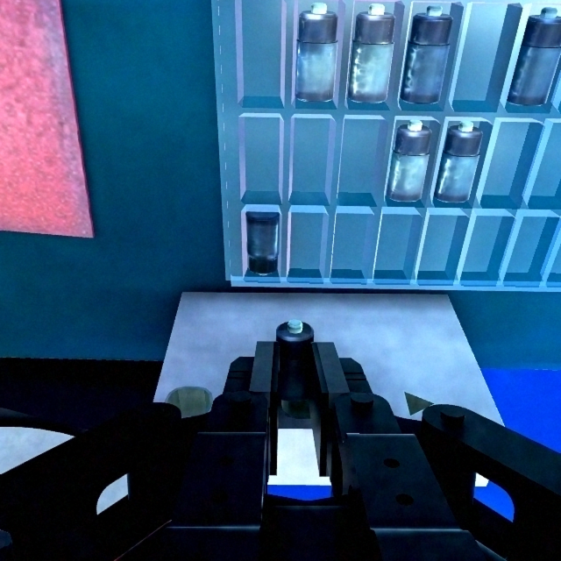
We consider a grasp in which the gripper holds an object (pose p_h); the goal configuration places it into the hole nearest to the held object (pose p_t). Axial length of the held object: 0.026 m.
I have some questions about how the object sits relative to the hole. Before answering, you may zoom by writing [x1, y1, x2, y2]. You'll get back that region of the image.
[230, 310, 380, 460]
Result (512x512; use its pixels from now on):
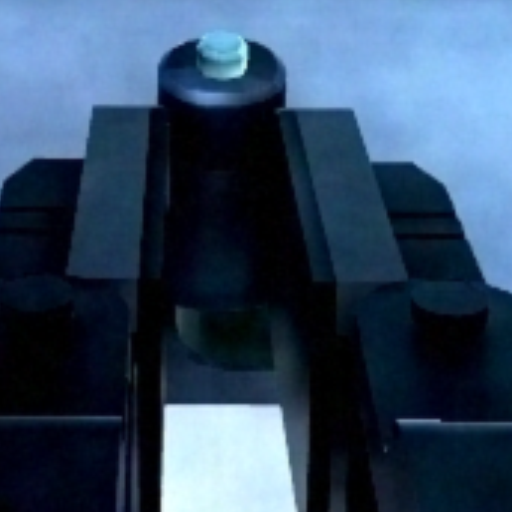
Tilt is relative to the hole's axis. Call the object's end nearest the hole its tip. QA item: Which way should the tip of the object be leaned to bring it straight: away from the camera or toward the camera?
The tip should be leaned 6° away from the camera.
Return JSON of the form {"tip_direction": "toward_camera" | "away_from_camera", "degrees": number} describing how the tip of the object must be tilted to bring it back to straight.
{"tip_direction": "away_from_camera", "degrees": 6}
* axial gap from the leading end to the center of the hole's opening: 0.003 m
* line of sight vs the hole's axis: 42 deg
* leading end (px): (217, 278)
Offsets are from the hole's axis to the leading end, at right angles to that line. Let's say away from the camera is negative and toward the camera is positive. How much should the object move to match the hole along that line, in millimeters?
+2 mm
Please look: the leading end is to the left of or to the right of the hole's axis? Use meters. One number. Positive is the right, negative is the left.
-0.003
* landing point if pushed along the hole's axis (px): (216, 300)
